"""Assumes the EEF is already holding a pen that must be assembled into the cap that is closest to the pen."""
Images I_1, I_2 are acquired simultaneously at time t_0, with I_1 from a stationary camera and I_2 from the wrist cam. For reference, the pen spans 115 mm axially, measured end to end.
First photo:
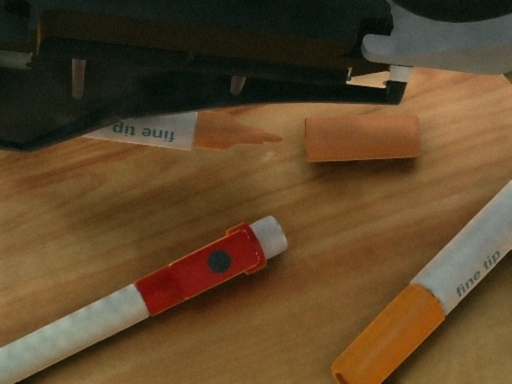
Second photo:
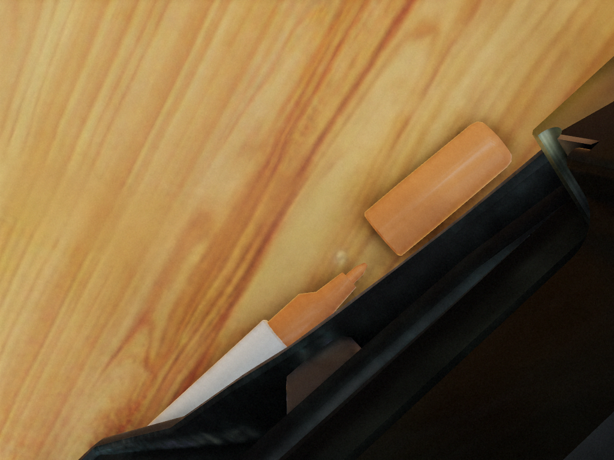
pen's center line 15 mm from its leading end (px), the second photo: [314, 311]
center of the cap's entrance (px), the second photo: [381, 235]
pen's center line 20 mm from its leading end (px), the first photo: [209, 130]
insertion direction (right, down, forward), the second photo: [0.75, -0.64, -0.15]
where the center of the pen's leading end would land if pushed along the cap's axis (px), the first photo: [305, 138]
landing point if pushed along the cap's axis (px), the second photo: [389, 244]
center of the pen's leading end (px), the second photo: [366, 264]
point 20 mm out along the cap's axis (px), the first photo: [233, 142]
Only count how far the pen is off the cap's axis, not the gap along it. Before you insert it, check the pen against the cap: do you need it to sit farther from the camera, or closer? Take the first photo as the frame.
Farther
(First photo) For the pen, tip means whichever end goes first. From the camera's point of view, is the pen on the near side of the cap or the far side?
The near side.
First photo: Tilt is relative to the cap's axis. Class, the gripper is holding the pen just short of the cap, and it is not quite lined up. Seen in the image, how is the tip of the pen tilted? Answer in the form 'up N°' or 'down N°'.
down 9°
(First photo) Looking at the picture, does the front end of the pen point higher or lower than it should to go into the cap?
lower
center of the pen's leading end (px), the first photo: [281, 139]
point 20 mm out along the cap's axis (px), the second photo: [312, 292]
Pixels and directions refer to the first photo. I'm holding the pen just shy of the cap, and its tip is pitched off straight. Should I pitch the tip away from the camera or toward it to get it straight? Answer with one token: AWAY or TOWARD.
TOWARD
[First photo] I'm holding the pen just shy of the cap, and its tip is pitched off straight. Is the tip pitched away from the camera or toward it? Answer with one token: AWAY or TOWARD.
AWAY
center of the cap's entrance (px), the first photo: [306, 139]
